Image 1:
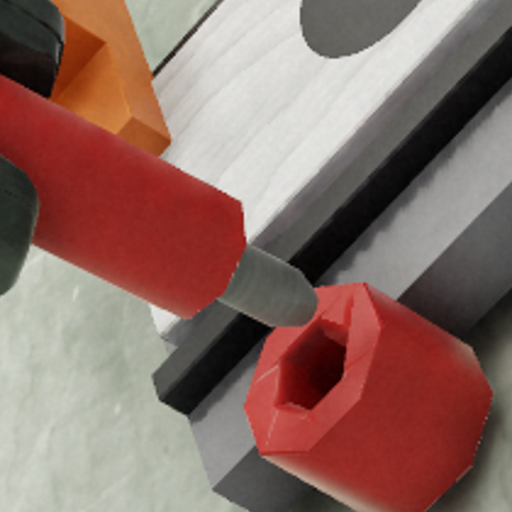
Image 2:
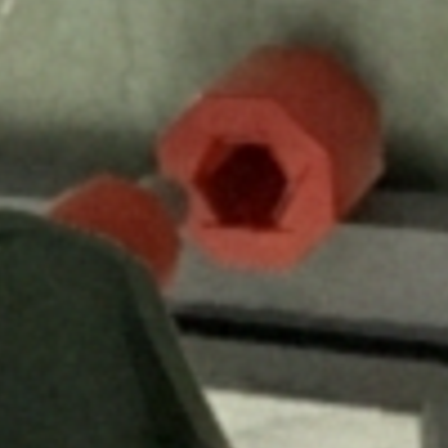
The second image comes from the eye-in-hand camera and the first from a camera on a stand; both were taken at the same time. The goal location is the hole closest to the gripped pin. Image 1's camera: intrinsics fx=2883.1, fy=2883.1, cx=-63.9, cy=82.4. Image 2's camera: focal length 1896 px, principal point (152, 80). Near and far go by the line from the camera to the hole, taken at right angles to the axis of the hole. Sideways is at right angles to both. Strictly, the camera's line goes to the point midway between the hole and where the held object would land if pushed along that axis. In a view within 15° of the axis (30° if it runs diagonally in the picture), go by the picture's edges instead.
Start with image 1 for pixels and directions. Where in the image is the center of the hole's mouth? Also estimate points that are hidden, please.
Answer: (310, 367)
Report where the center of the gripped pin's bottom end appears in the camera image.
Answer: (306, 309)
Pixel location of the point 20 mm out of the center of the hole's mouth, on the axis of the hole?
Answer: (153, 274)
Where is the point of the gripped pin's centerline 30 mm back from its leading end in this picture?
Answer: (60, 184)
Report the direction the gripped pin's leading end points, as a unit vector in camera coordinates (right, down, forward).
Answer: [0.79, 0.41, 0.45]
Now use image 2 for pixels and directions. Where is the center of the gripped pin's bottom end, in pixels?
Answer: (172, 195)
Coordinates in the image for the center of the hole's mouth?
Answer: (244, 183)
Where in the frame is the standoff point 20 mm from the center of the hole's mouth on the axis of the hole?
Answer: (159, 268)
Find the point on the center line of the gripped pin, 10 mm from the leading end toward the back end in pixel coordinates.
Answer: (130, 230)
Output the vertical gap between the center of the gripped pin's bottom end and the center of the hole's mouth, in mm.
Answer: 5.3 mm
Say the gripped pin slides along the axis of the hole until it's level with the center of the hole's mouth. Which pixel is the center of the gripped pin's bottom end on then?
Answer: (194, 175)
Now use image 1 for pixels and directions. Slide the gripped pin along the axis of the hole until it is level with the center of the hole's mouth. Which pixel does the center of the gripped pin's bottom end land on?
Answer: (347, 334)
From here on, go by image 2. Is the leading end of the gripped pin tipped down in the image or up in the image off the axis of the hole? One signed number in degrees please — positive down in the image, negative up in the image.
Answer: 1
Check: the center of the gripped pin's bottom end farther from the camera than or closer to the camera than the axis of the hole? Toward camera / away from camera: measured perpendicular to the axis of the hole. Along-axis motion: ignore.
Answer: Farther
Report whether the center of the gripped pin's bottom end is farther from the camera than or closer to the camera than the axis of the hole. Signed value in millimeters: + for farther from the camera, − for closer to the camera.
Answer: 3.4
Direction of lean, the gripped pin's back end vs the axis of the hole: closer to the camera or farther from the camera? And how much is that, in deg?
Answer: Closer, 4°
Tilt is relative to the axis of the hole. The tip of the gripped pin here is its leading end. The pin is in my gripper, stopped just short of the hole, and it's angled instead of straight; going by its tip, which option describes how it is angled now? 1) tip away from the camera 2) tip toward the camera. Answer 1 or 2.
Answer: 1
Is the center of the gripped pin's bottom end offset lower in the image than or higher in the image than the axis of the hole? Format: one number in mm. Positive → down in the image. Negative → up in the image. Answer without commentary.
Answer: -3.9
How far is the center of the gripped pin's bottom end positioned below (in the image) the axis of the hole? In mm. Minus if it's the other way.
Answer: -3.9
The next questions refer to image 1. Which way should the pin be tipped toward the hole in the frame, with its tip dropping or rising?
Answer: dropping
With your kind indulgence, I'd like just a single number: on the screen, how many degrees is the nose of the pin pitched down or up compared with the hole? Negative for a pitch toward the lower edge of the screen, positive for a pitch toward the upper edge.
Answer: +3°
